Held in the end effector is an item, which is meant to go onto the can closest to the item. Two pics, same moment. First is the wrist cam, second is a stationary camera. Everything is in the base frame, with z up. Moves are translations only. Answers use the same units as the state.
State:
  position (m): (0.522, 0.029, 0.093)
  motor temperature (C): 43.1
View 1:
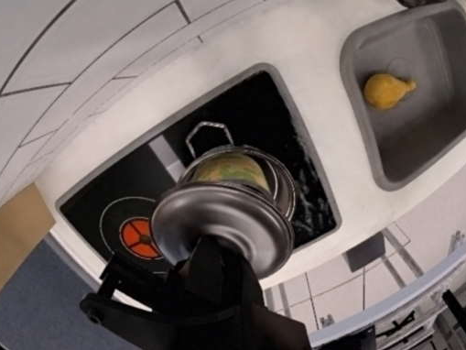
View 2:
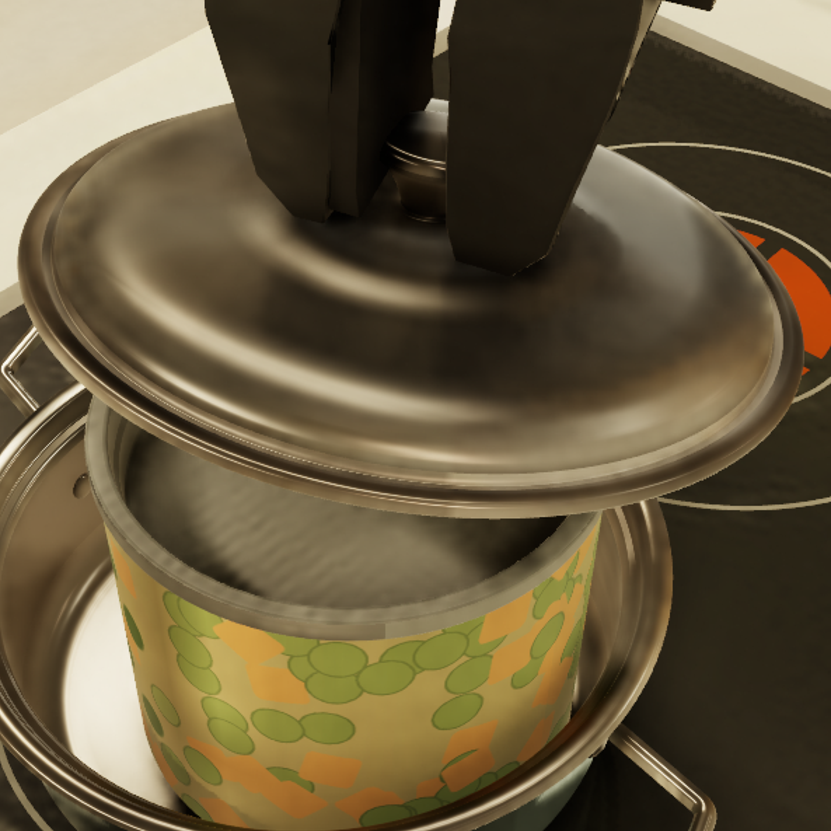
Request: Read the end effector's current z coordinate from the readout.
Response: 0.093 m
